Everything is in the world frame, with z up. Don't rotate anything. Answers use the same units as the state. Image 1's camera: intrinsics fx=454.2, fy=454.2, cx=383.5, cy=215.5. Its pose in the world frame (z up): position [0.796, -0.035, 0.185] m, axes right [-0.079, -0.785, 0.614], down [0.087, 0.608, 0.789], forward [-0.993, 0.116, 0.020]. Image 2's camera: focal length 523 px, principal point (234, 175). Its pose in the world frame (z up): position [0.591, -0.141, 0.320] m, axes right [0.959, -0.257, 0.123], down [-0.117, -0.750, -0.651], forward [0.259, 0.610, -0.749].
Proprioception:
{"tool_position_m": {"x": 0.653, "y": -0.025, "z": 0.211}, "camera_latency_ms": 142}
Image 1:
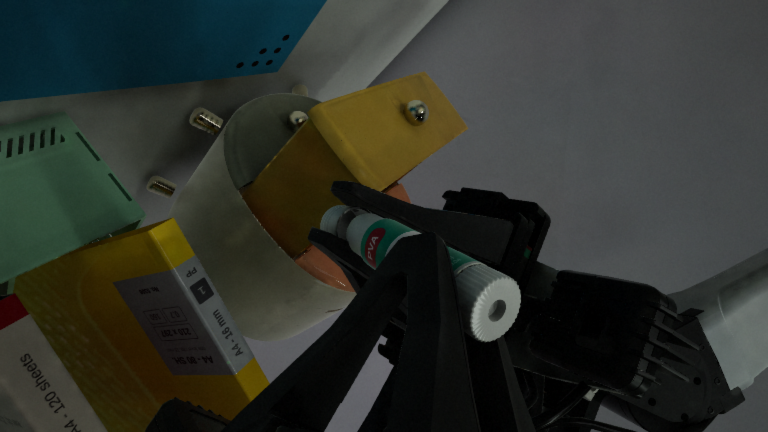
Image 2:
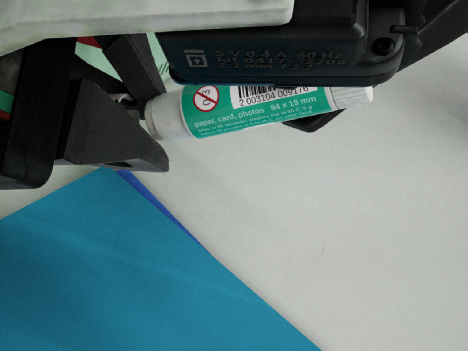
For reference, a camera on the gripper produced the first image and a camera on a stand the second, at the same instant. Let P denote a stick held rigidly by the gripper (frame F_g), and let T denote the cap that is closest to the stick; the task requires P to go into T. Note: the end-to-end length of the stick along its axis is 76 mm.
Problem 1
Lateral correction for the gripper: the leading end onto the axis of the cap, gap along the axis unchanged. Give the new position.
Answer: {"x": 0.652, "y": -0.026, "z": 0.212}
